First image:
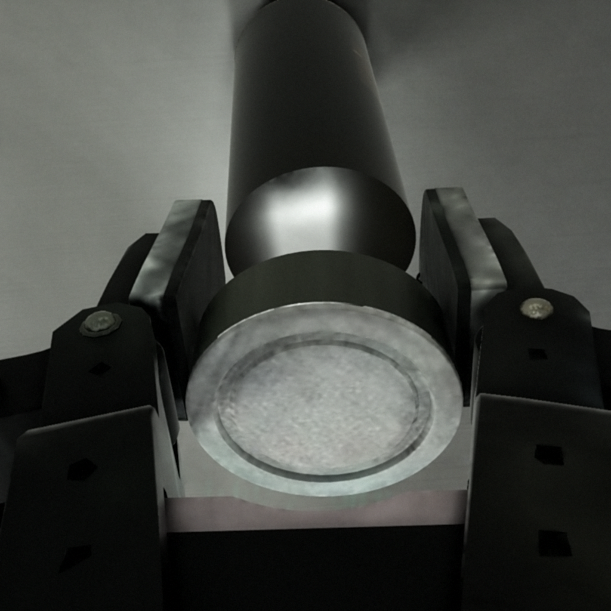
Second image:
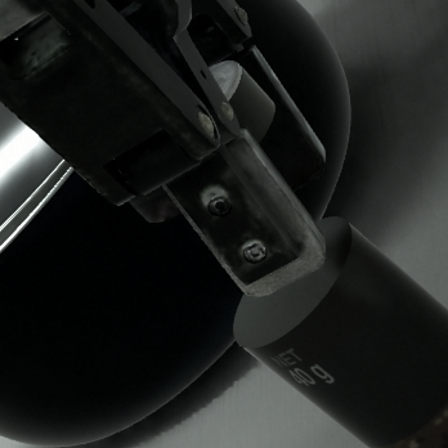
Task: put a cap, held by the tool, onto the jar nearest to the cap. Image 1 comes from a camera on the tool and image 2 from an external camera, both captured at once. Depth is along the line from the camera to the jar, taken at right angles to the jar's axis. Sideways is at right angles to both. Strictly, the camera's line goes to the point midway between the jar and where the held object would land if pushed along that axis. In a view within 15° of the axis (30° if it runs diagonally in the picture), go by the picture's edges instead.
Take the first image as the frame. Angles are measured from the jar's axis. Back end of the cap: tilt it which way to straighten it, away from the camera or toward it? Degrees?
Away from the camera, 5°

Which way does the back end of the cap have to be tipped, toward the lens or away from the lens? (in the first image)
Away from the lens

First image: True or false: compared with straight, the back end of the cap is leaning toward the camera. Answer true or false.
true

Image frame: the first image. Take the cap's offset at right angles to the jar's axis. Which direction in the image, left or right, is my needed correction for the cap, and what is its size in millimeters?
Right, 2 mm

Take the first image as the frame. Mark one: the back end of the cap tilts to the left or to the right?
left

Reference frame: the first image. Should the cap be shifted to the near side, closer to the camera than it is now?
No

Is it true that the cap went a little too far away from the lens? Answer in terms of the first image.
No
